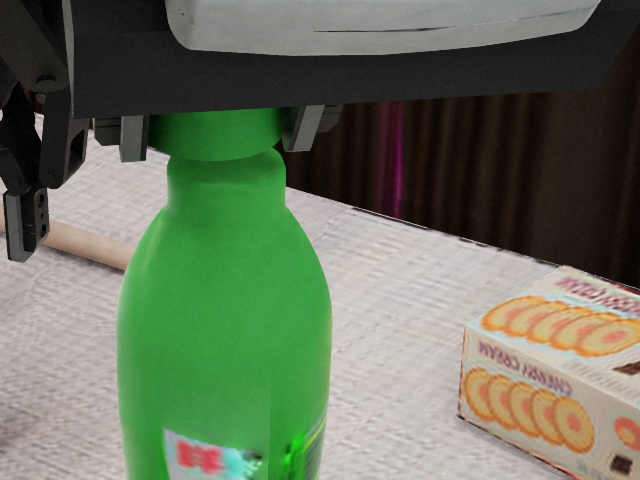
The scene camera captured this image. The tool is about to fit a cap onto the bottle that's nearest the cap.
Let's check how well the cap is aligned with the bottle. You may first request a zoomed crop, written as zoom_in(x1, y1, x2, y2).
zoom_in(120, 0, 360, 240)
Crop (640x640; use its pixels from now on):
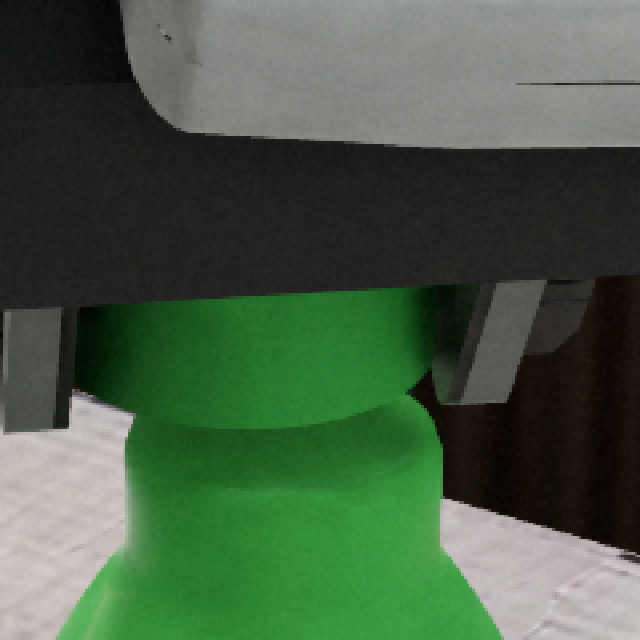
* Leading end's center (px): [244, 341]
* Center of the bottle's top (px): [284, 429]
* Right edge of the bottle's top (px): [440, 431]
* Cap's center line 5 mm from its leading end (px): [244, 298]
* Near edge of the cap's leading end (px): [242, 429]
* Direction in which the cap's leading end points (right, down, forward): [-0.04, 0.86, 0.51]
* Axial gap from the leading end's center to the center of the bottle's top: 11.3 mm
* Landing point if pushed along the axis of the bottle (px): [243, 438]

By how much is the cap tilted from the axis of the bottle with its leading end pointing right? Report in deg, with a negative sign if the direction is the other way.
0

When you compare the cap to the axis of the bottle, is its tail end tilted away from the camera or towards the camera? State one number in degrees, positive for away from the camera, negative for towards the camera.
-1

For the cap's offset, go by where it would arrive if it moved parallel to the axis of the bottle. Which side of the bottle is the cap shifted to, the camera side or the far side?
The camera side, 2.3 mm.
